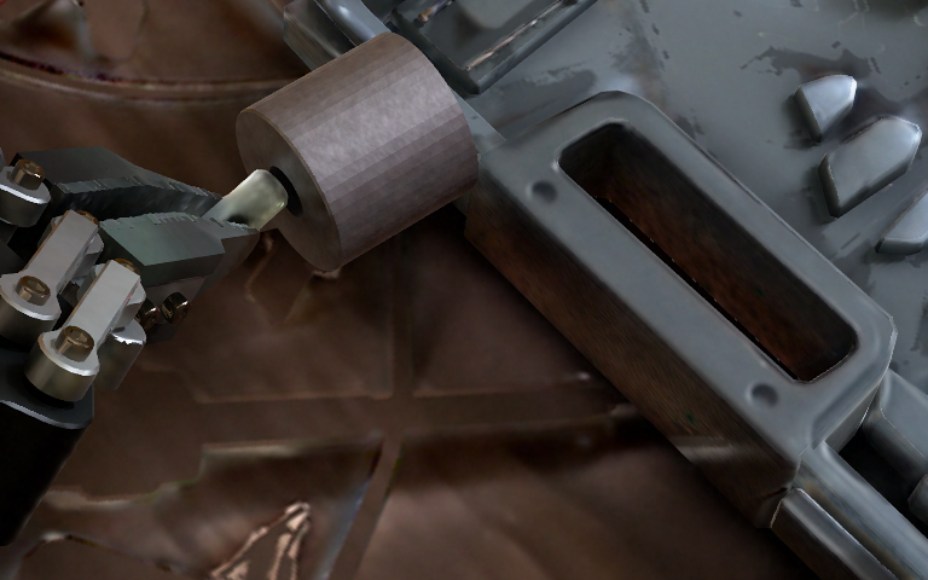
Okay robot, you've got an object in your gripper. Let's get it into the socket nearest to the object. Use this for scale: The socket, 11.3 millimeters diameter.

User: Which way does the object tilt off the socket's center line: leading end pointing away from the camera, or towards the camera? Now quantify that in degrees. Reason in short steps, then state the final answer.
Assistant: Leading end at [274, 184]
10 mm back along its center line: [237, 218]
If it were straight, that would be at [230, 209]
The difference has a component of 0.2 px towards the camera
At about 1.49 px/mm, that's 0.2 / 1.49 = 0.1 mm
Its tail end leans asin(0.1 / 10) = 1° that way, so its leading end points away from the camera
=> 1° away

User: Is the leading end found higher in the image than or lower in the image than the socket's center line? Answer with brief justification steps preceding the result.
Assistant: Leading end at [274, 184], socket at [286, 191]
Gap along the axis ≈ 2.0 mm
Pushed straight in, it lands at [282, 180]
Its miss has a component of 12.0 px up in the image
Scale that way ≈ 5.18 px/mm
Offset = 12.0 / 5.18 = 2.3 mm
=> Higher

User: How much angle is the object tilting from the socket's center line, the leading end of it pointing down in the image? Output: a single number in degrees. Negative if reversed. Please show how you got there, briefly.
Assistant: Leading end at [274, 184]
10 mm back along its center line: [237, 218]
If it were straight, that would be at [230, 209]
The difference has a component of 10.4 px down in the image
At about 5.24 px/mm, that's 10.4 / 5.24 = 2.0 mm
Its tail end leans asin(2.0 / 10) = 12° that way, so its leading end points up in the image
=> -12
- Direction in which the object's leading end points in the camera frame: [0.68, -0.65, 0.34]
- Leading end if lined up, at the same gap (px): [277, 196]
